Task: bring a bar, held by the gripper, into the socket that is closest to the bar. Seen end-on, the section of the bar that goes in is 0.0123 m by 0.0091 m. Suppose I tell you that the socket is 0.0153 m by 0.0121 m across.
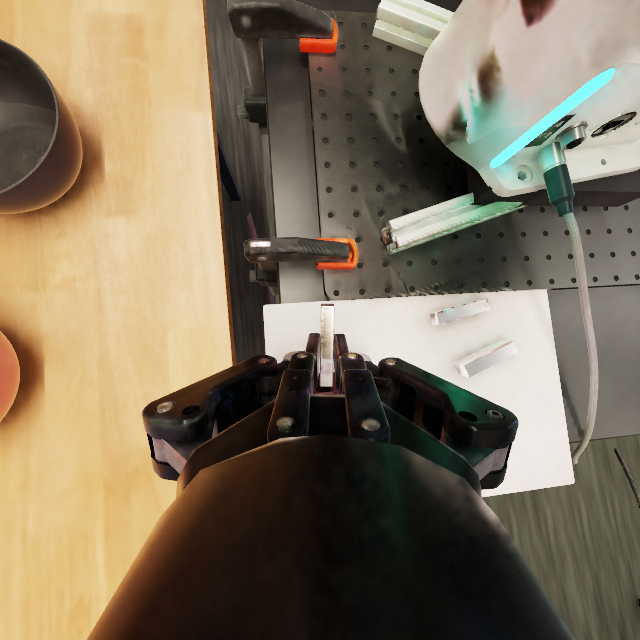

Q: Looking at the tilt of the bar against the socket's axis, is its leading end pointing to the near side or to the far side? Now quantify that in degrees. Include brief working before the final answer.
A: If it were straight, the bar would be seen about 54° from end-on
It's seen about 64° from end-on
Its back end leans 64 - 54 = 10° to the far side, so its leading end points to the near side
Answer: Near side, 10°
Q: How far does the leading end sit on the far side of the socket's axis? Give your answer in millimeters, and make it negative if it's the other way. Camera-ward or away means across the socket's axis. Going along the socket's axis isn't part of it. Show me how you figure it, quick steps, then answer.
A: Leading end at x=326, y=383, socket at x=323, y=385
Gap along the axis ≈ 1.3 mm
Pushed straight in, it lands at x=326, y=385
Its miss has a component of 0.2 px to the far side
Scale that way ≈ 0.85 px/mm
Offset = 0.2 / 0.85 = 0.2 mm
Answer: 0.2
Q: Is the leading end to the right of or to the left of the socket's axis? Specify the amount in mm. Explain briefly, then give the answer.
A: Leading end at x=326, y=383, socket at x=323, y=385
Gap along the axis ≈ 1.3 mm
Pushed straight in, it lands at x=326, y=385
Its miss has a component of 2.3 px right
Scale that way ≈ 1.39 px/mm
Offset = 2.3 / 1.39 = 1.7 mm
Answer: Right, 1.7 mm
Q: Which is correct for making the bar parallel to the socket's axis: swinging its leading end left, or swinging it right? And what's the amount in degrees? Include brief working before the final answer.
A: Leading end at x=326, y=383
50 mm back along its center line: x=327, y=315
If it were straight, that would be at x=327, y=319
The difference has a component of 0.3 px right
At about 1.51 px/mm, that's 0.3 / 1.51 = 0.2 mm
Its back end leans asin(0.2 / 50) = 0° that way
Answer: 0°
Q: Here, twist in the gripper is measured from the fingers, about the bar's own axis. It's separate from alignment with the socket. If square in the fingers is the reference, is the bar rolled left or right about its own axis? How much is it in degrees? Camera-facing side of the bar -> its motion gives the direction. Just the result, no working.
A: Right, 1°
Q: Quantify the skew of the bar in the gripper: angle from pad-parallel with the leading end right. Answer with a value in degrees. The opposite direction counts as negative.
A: 0
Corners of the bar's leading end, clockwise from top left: x=319, y=380, x=332, y=380, x=332, y=387, x=319, y=387
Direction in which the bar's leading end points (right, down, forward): [-0.01, 0.98, 0.20]
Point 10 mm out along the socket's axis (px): x=323, y=373
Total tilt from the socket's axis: 11°
